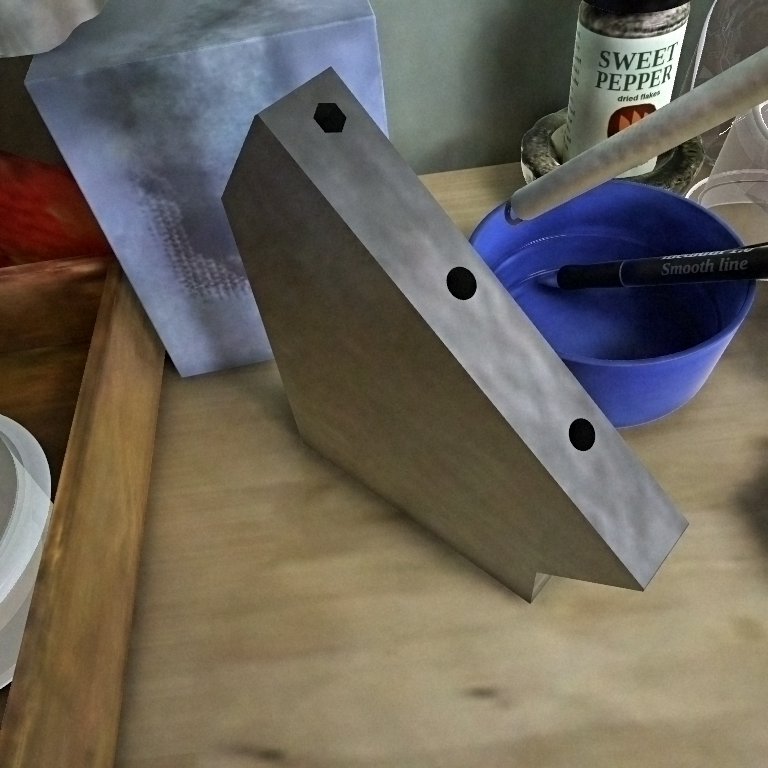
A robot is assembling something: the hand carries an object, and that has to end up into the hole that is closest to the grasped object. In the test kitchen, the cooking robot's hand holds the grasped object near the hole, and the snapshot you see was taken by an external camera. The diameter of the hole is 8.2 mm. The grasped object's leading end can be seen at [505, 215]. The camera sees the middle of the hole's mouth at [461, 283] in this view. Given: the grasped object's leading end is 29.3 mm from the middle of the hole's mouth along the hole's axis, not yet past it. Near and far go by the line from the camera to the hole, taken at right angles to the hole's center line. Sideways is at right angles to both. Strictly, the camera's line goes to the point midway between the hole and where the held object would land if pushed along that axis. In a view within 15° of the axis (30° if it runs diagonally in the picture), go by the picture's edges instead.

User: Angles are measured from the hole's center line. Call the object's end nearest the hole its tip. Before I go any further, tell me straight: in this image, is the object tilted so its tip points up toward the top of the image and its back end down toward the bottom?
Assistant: Yes
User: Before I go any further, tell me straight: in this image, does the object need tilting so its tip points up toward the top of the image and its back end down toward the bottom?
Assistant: No
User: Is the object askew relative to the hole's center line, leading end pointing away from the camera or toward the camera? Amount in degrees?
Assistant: Toward, 5°
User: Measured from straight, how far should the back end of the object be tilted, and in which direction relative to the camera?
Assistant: 5°, toward the camera
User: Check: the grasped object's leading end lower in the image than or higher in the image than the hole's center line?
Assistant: Higher
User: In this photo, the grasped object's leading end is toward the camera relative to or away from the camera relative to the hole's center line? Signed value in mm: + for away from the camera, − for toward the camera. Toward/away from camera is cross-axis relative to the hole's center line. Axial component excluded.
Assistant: -3
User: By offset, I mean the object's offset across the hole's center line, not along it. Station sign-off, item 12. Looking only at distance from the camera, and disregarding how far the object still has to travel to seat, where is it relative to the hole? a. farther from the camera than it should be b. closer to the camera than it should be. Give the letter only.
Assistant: b
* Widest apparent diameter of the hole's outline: 35 px
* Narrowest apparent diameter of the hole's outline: 29 px
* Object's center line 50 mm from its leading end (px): [755, 80]
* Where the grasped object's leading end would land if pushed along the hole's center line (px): [435, 262]
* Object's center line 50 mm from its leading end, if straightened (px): [726, 63]
